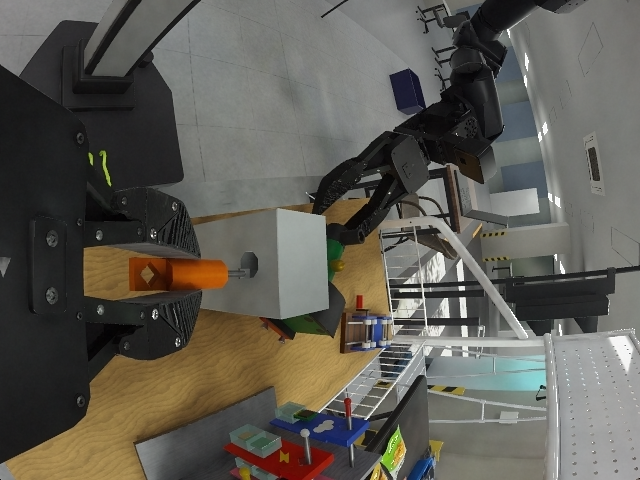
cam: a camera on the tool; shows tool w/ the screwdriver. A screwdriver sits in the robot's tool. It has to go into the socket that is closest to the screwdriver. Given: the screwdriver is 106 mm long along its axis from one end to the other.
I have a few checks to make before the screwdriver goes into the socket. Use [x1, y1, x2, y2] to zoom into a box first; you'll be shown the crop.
[170, 220, 300, 350]
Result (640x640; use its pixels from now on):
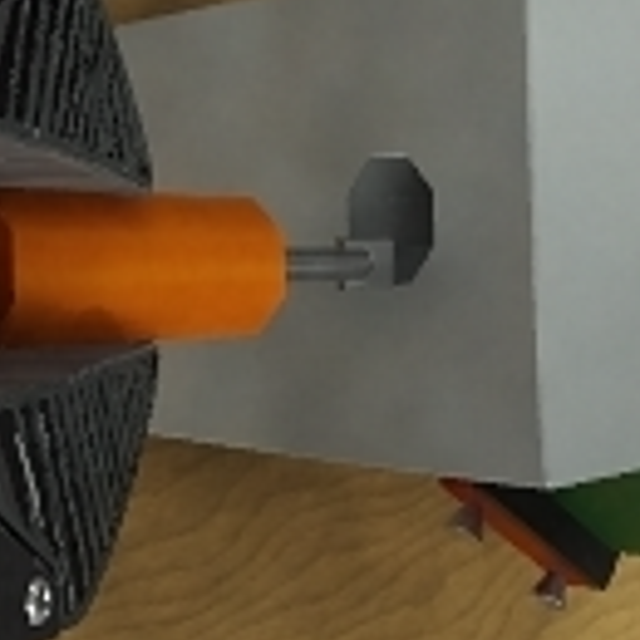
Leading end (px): [392, 263]
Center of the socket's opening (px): [389, 219]
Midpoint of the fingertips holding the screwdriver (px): [120, 268]
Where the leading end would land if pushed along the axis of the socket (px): [400, 263]
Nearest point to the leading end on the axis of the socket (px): [381, 219]
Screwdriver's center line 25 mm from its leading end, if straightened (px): [266, 269]
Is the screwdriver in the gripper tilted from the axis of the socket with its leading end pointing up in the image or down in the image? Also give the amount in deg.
1° down
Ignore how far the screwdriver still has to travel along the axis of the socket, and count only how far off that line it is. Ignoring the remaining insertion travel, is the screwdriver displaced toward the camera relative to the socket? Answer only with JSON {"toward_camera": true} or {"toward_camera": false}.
{"toward_camera": true}
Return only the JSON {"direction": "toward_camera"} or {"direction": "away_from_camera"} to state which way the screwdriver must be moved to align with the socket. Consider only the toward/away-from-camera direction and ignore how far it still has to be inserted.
{"direction": "away_from_camera"}
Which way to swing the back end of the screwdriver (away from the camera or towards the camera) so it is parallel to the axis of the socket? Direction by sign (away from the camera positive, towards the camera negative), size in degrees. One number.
11
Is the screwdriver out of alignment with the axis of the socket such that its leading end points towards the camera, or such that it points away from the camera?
Away
